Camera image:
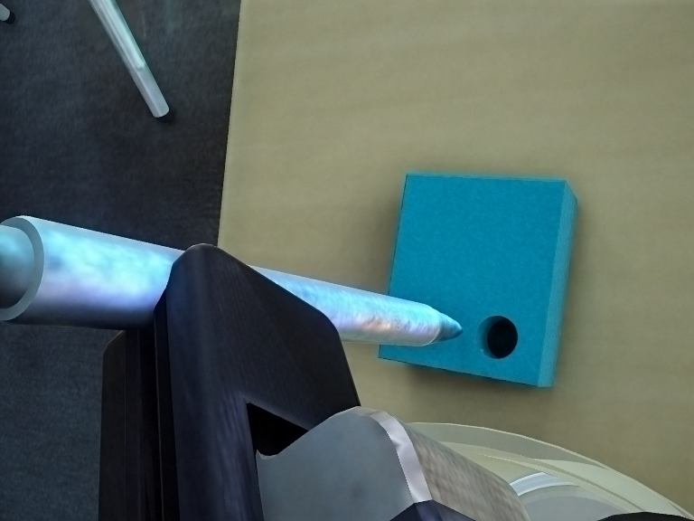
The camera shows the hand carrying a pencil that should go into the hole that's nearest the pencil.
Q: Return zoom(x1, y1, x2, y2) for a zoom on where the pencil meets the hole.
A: zoom(390, 260, 550, 420)
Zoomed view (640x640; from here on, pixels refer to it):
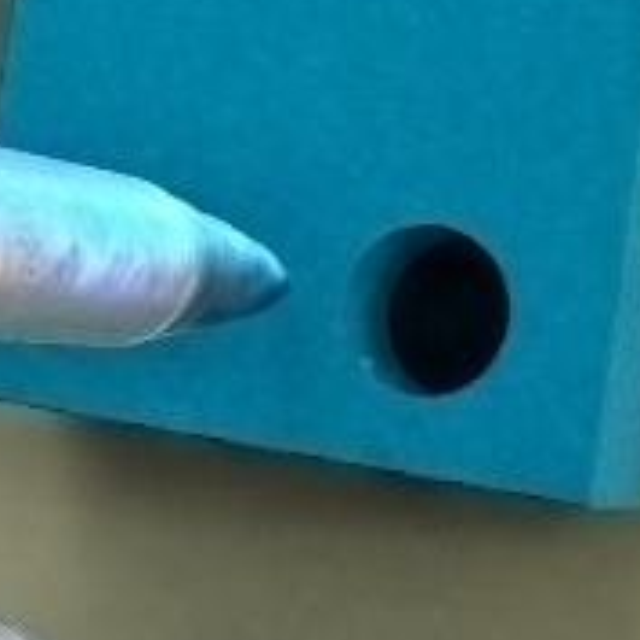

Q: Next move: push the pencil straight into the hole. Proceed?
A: No. Shift the pencil 8.6 mm toward the viewer. Then push it straight in.

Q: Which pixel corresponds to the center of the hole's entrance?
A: [425, 309]

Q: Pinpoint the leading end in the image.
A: [285, 284]

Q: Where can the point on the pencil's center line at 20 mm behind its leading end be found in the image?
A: [184, 267]

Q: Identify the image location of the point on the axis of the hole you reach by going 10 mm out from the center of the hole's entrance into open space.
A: [382, 299]

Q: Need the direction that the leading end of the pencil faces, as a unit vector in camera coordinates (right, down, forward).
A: [0.43, 0.14, 0.89]

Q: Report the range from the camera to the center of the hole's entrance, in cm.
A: 17.4 cm

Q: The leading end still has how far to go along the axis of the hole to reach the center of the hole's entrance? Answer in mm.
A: Can't tell exactly from nearly end-on: roughly 0 to 10 mm. A look from the side would help.

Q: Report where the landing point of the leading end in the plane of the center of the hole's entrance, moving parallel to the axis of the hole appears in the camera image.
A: [291, 286]
